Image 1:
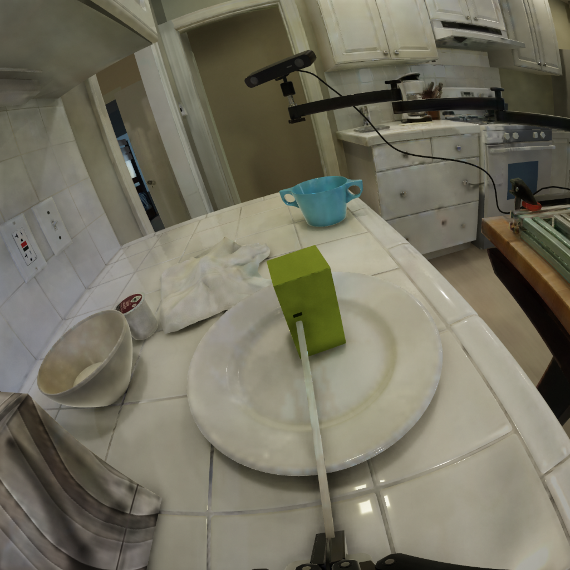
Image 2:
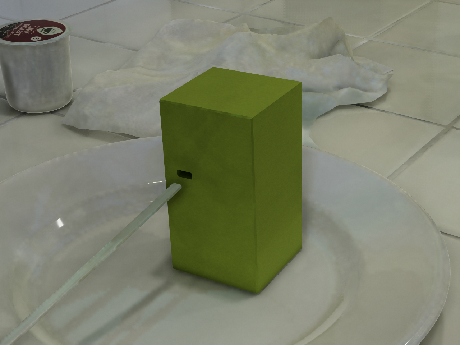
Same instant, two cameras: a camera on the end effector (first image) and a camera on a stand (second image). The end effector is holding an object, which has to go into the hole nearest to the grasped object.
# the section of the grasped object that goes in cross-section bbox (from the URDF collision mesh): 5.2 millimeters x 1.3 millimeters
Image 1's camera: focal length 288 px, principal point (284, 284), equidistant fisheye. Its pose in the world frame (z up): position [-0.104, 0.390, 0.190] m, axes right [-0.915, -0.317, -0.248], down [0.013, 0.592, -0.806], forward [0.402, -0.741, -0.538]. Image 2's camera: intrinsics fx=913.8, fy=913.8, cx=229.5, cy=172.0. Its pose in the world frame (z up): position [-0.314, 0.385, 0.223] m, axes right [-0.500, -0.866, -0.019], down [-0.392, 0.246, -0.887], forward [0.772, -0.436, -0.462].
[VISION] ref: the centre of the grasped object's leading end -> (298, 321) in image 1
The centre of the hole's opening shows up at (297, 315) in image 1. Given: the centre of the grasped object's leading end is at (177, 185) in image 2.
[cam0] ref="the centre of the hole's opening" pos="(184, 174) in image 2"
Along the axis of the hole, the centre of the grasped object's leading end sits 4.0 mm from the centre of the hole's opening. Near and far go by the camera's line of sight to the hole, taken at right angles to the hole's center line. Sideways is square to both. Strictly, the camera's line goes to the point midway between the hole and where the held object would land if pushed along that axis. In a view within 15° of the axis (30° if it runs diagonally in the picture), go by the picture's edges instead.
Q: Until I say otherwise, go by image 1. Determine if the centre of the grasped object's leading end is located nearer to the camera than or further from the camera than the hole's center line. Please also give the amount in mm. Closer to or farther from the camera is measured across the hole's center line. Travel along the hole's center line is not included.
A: further, 2.9 mm

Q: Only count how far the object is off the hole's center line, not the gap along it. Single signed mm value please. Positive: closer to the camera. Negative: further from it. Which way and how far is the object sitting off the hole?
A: -2.9

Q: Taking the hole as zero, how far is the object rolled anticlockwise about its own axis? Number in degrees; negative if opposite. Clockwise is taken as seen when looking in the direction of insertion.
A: +6.3

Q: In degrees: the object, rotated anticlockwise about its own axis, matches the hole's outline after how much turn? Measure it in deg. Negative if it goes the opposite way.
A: -6.3

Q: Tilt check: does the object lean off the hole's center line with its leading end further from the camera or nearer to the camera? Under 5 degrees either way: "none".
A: nearer
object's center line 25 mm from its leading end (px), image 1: (303, 350)
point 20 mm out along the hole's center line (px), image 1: (303, 332)
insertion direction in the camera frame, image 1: [-0.17, -0.51, 0.84]
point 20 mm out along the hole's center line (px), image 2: (155, 196)
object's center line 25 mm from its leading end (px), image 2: (135, 223)
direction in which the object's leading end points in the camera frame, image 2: [0.61, -0.57, 0.55]
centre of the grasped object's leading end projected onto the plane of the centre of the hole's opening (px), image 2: (183, 180)
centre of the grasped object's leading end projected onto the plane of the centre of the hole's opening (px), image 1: (297, 318)
